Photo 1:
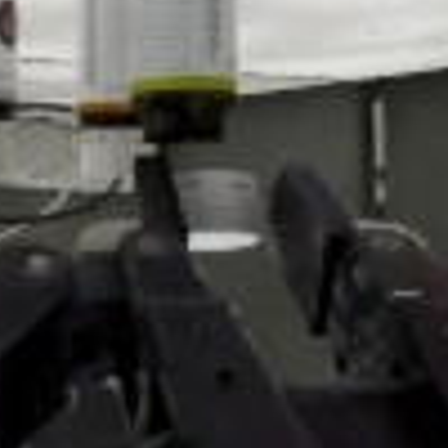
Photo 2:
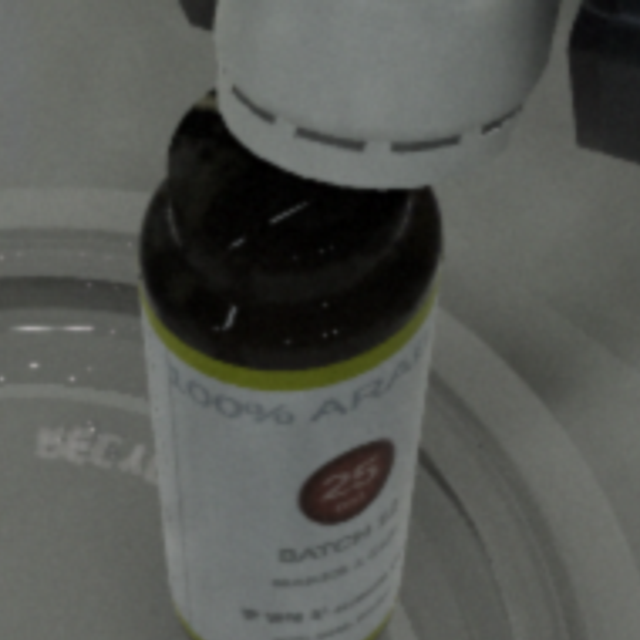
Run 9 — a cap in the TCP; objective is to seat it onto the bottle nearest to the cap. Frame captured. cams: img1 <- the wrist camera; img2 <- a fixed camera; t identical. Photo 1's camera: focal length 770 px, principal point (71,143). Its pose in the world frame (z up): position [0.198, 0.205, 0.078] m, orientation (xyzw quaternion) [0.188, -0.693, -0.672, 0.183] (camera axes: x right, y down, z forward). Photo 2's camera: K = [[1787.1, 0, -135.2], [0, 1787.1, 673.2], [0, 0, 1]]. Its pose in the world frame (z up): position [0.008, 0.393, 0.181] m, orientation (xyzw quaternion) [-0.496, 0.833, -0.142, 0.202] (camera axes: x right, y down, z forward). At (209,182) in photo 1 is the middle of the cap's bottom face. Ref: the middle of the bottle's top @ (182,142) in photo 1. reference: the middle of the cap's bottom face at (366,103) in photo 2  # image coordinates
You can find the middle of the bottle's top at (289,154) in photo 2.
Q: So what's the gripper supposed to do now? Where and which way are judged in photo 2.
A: Tilt the cap's tail end 6° left and 15° closer to the camera, pivoting on its leading end. Shift the cap 5.3 mm left and 3.5 mm farther from the camera. Then guide it straight on.
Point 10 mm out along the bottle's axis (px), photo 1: (182,187)
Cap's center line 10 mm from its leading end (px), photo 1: (212,226)
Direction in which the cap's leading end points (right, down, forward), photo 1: [0.01, -0.95, 0.31]
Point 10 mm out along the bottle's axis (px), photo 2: (290,56)
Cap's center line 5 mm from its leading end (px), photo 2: (378,37)
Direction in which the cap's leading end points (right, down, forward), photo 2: [0.04, 0.64, 0.76]
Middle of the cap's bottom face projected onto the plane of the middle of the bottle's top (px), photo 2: (360,189)
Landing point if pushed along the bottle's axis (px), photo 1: (209,143)
